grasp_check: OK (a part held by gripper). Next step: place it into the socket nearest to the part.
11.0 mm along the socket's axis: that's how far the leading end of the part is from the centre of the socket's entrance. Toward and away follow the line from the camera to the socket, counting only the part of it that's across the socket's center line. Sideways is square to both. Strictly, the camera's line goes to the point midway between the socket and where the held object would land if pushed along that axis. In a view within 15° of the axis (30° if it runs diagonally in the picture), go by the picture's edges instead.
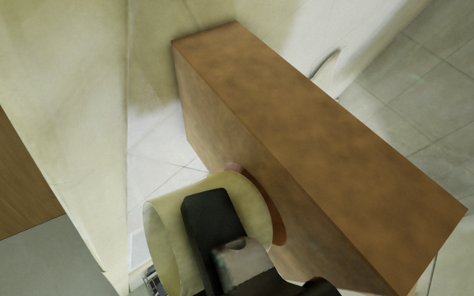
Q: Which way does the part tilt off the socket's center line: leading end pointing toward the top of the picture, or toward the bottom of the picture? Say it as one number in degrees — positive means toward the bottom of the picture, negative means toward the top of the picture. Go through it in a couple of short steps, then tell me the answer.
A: Leading end at (238, 213)
50 mm back along its center line: (163, 252)
If it were straight, that would be at (166, 264)
The difference has a component of 11.8 px toward the top of the picture
At about 1.99 px/mm, that's 11.8 / 1.99 = 5.9 mm
Its rear end leans asin(5.9 / 50) = 7° that way, so its leading end points toward the bottom of the picture
Answer: 7

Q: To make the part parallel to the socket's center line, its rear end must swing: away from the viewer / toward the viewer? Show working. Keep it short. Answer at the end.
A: If it were straight, the part would be seen about 77° from end-on
It's seen about 57° from end-on
Its rear end leans 77 - 57 = 20° toward the viewer, so its leading end points away from the viewer
Answer: Away
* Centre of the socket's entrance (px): (250, 203)
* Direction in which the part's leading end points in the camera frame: [0.79, -0.19, 0.58]
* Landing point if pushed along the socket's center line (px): (251, 203)
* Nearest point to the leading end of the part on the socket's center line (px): (237, 212)
